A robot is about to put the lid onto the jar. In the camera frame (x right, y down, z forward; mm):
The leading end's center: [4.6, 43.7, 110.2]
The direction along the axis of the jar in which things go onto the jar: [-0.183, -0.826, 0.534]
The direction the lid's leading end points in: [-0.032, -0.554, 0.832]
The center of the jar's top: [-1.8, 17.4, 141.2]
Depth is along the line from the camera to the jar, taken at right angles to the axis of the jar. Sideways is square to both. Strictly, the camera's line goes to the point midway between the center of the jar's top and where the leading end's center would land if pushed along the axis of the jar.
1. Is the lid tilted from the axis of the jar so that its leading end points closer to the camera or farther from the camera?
farther
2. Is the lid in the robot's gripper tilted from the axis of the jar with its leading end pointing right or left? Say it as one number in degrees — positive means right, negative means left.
+6
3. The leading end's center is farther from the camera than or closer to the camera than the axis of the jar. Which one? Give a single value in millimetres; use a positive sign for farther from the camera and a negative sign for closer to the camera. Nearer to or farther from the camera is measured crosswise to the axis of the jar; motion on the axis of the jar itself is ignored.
-11.8
